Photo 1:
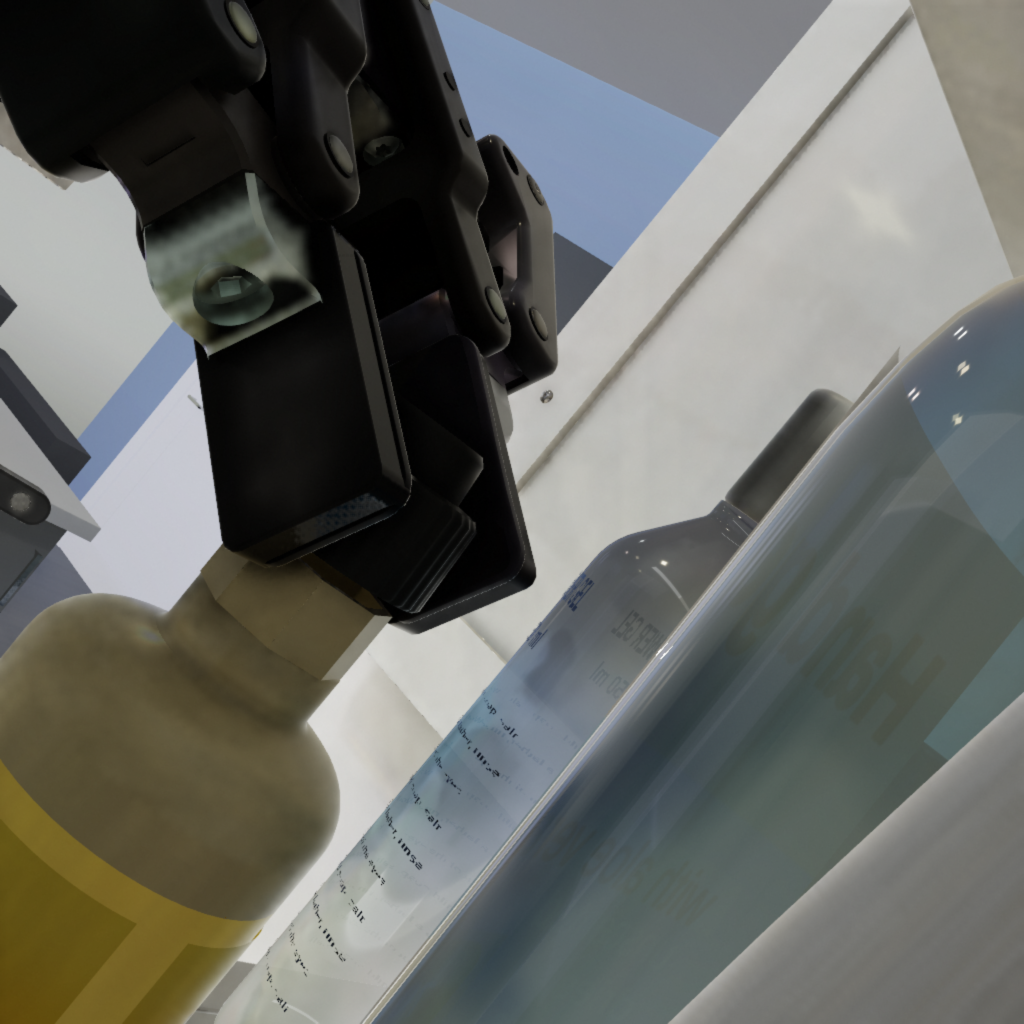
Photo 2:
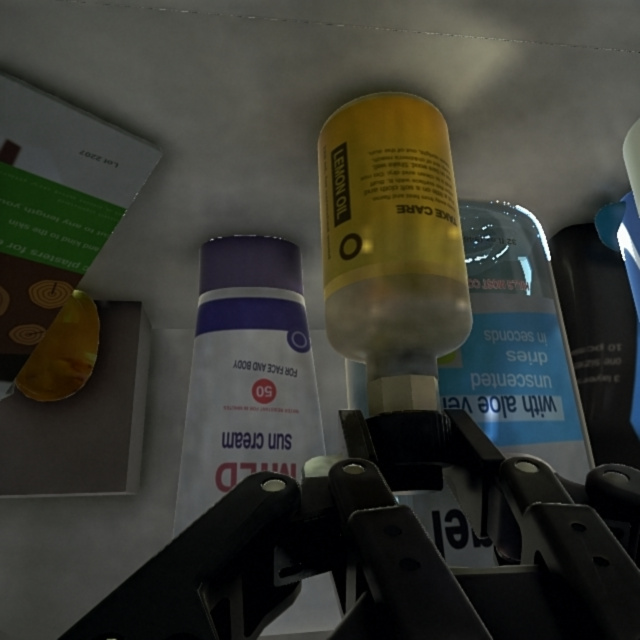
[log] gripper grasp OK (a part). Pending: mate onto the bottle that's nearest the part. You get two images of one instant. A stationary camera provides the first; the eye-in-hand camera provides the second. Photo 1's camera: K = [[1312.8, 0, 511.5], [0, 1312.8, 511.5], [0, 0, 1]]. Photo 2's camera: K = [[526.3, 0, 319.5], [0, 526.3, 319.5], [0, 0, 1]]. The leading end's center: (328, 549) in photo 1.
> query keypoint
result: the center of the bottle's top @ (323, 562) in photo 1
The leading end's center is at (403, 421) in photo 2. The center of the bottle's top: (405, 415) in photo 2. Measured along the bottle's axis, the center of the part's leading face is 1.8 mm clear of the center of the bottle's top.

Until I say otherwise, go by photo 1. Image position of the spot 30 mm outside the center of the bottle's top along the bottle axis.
(476, 377)
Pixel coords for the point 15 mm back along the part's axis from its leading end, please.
(400, 452)
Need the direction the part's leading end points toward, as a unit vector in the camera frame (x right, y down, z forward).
[-0.59, 0.80, 0.00]
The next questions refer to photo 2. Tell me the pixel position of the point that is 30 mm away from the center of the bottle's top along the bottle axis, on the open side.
(415, 521)
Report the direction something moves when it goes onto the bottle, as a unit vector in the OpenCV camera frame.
[-0.04, -0.95, 0.32]
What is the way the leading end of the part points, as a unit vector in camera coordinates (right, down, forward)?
[-0.03, -0.92, 0.38]
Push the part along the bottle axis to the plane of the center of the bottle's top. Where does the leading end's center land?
(403, 415)
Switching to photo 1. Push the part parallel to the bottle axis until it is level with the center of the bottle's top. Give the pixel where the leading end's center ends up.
(320, 560)
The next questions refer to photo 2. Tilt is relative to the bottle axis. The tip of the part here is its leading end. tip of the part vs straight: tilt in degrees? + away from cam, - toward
+3.4°
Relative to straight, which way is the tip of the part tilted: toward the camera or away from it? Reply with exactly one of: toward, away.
away
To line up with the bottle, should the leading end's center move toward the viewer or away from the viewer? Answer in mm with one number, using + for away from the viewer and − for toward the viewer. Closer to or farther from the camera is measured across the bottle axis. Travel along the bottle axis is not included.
0
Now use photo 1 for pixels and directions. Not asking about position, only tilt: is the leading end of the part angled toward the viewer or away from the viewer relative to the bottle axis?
toward
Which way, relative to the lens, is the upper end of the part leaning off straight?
Away from the lens
